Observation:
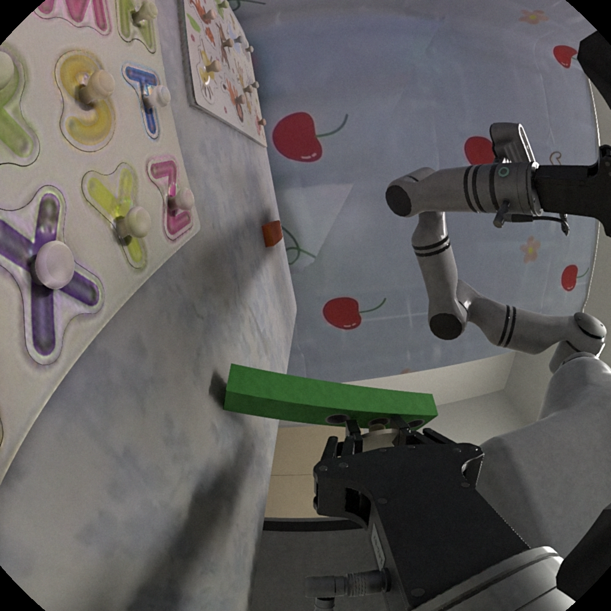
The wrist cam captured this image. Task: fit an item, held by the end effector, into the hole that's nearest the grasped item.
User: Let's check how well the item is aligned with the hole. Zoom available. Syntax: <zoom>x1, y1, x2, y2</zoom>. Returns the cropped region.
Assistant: <zoom>330, 380, 430, 480</zoom>
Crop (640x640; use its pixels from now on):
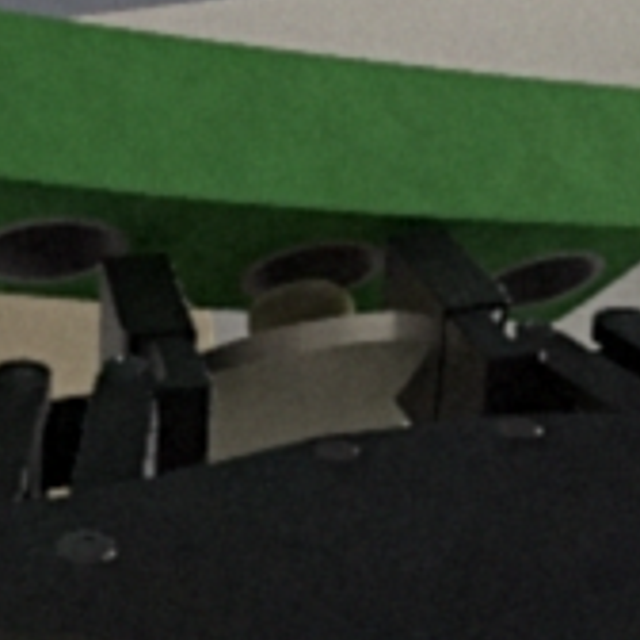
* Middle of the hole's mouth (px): (312, 272)
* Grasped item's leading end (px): (296, 290)
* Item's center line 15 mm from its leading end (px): (313, 409)
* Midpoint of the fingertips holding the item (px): (278, 325)
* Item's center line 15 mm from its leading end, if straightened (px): (313, 409)
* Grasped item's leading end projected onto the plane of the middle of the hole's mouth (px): (293, 270)

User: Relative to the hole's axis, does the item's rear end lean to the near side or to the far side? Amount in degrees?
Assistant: 0 degrees

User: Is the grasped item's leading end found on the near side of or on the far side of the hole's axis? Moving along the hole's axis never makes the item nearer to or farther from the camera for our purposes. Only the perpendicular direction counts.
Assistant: Near side

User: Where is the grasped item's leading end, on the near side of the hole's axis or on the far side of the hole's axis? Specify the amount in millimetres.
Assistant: Near side, 1.9 mm
